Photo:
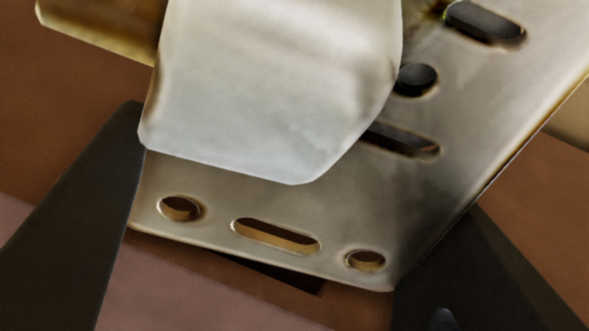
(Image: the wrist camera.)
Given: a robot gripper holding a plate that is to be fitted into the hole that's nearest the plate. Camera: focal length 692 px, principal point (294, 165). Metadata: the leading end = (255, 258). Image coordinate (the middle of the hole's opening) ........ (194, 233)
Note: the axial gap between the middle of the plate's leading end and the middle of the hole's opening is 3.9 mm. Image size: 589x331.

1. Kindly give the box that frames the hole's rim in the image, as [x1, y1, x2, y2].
[52, 166, 327, 299]
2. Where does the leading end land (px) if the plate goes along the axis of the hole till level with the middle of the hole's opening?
(246, 273)
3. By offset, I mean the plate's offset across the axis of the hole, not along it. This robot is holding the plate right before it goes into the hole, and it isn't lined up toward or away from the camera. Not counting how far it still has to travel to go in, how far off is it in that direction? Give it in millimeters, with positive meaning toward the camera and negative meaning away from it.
+2.1 mm
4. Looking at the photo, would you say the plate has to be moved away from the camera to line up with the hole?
Yes
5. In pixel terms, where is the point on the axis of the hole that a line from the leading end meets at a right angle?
(201, 217)
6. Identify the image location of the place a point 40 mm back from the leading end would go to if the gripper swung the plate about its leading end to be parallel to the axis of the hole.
(383, 38)
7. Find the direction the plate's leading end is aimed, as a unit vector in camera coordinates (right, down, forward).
[-0.34, 0.59, 0.73]
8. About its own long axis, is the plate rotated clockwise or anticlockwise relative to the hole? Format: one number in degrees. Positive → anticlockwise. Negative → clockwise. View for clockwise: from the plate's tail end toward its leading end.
8.8
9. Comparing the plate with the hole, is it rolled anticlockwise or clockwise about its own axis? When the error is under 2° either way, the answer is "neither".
Anticlockwise
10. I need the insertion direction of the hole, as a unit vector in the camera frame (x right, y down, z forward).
[-0.34, 0.62, 0.70]
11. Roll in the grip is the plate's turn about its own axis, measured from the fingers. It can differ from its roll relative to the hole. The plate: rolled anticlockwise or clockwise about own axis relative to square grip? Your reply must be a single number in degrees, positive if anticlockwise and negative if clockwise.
-3.4
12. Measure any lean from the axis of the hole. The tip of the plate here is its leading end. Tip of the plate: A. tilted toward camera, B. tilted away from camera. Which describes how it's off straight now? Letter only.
B
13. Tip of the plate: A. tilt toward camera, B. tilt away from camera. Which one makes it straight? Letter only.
A
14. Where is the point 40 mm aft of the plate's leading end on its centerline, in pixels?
(381, 48)
